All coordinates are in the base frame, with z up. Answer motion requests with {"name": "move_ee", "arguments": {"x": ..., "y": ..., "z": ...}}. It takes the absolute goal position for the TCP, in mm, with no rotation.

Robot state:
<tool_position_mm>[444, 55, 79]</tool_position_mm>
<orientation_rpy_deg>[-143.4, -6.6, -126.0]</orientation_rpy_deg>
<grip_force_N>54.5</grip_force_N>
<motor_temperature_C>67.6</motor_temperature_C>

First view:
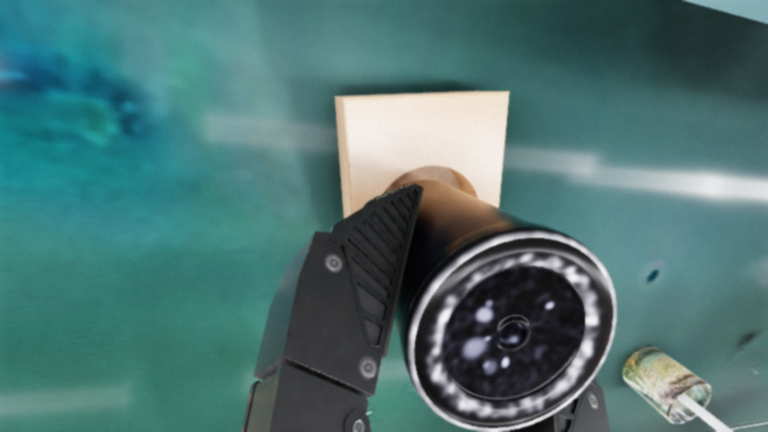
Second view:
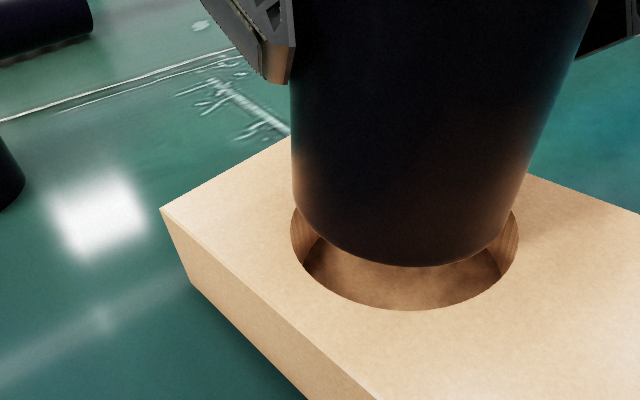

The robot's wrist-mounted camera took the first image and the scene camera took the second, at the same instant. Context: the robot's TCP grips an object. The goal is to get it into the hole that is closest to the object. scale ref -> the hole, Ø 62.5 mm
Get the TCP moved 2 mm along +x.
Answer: {"name": "move_ee", "arguments": {"x": 446, "y": 55, "z": 79}}
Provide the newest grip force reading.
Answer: 54.5 N
